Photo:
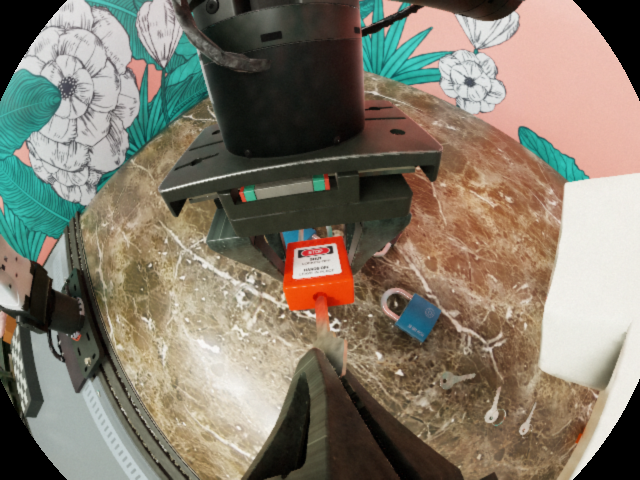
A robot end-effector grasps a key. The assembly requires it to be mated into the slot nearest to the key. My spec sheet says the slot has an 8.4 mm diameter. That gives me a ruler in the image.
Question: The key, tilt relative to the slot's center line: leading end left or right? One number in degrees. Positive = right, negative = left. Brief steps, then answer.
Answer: Leading end at (320, 297)
30 mm back along its center line: (324, 338)
If it were straight, that would be at (323, 342)
The difference has a component of 0.6 px right
At about 2.14 px/mm, that's 0.6 / 2.14 = 0.3 mm
Its tail end leans asin(0.3 / 30) = 1° that way, so its leading end points left
=> -1
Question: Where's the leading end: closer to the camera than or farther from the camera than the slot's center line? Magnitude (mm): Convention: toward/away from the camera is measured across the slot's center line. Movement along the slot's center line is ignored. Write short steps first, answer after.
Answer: Leading end at (320, 297), slot at (320, 296)
Gap along the axis ≈ 0.7 mm
Pushed straight in, it lands at (320, 296)
Its miss has a component of 0.3 px closer to the camera
Scale that way ≈ 1.22 px/mm
Offset = 0.3 / 1.22 = 0.2 mm
=> 0.2 mm closer
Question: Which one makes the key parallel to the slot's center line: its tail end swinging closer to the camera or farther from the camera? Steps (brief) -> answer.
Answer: If it were straight, the key would be seen about 46° from end-on
It's seen about 40° from end-on
Its tail end leans 46 - 40 = 6° closer to the camera, so its leading end points farther from the camera
=> farther
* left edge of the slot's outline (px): (312, 297)
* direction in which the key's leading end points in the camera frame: [-0.06, -0.45, 0.89]
